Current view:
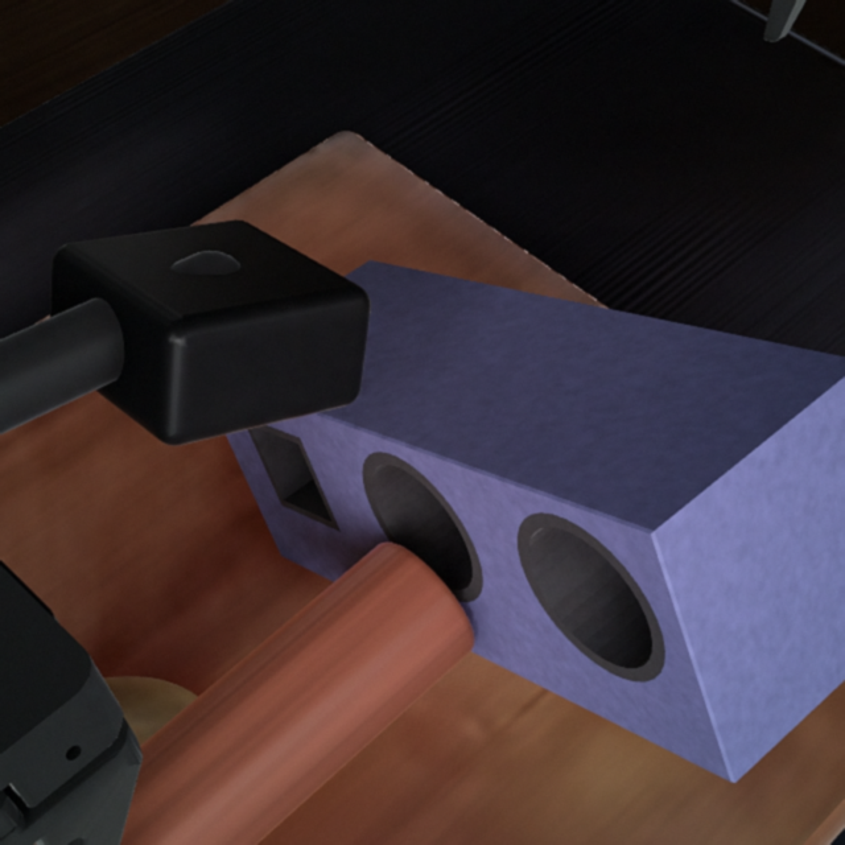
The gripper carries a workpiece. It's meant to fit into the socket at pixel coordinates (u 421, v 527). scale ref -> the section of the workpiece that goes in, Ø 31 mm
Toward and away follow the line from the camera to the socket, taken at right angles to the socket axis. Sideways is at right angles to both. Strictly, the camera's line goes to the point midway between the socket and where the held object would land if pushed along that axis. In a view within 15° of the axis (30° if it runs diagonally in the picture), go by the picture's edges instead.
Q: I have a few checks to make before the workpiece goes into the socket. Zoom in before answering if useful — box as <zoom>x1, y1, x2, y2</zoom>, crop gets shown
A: <zoom>70, 365, 550, 845</zoom>
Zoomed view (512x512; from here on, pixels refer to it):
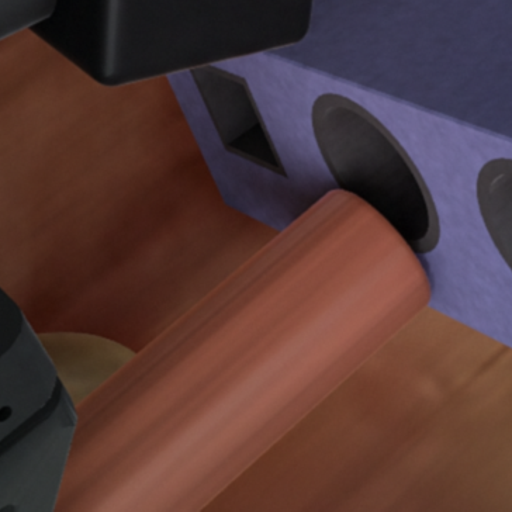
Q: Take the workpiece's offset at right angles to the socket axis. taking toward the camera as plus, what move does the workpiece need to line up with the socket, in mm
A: +14.5 mm
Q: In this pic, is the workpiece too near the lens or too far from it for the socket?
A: Too far
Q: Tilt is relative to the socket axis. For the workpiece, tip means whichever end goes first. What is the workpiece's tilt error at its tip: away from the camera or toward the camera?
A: The tip is off by 5.4° toward the camera.
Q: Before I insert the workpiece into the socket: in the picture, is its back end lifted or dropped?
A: Dropped
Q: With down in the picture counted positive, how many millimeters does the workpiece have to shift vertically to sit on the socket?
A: -12.5 mm
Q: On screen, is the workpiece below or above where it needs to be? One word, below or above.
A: below
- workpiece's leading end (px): (382, 244)
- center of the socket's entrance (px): (374, 174)
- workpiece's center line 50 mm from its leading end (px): (199, 404)
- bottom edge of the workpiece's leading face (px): (431, 301)
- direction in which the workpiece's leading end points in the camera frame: [0.73, -0.60, 0.34]
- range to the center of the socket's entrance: 34.0 cm
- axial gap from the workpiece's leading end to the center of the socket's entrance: 1.7 mm
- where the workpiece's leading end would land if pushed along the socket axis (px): (388, 239)
